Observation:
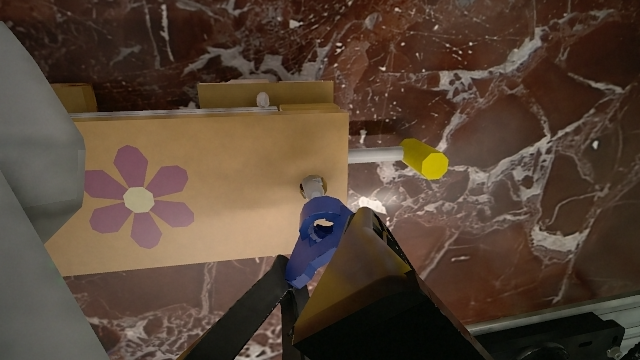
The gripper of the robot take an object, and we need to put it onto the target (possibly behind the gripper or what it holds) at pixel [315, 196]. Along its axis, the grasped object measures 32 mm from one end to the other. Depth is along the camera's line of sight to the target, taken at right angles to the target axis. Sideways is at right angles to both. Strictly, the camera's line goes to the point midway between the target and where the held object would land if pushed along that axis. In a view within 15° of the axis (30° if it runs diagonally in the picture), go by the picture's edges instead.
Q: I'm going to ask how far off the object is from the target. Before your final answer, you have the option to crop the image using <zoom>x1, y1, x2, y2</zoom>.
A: <zoom>270, 170, 370, 270</zoom>
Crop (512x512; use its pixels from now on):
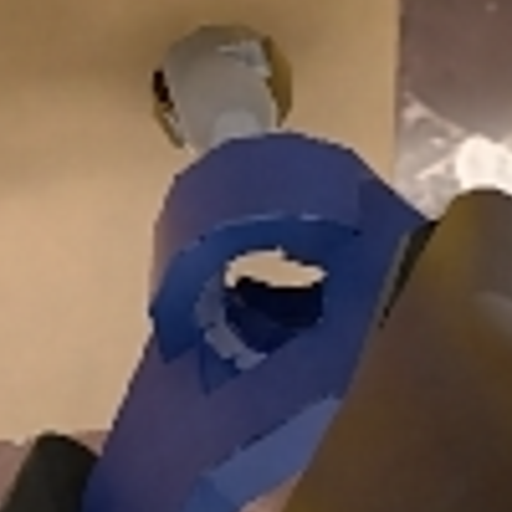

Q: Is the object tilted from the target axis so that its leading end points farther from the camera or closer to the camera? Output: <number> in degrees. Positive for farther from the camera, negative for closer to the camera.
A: -7

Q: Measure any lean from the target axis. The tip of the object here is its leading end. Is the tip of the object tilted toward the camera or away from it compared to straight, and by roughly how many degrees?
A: Toward the camera, 7°

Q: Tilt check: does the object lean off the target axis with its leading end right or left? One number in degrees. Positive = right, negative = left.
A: 12

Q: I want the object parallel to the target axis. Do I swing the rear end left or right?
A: Right

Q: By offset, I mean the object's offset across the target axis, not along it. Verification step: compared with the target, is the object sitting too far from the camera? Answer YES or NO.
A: YES

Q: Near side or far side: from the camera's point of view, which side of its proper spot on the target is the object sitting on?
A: Far side

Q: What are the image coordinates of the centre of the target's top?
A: (235, 134)

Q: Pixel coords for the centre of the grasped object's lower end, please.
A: (277, 230)

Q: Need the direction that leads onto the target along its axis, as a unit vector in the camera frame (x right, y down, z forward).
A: [-0.16, -0.33, 0.93]

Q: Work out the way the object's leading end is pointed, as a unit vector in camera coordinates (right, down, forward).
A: [-0.01, -0.51, 0.86]

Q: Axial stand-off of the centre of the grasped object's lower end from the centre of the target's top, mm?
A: 11.9 mm

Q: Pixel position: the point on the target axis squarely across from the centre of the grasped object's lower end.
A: (256, 186)

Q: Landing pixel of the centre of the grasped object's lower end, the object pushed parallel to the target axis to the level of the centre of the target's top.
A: (255, 175)
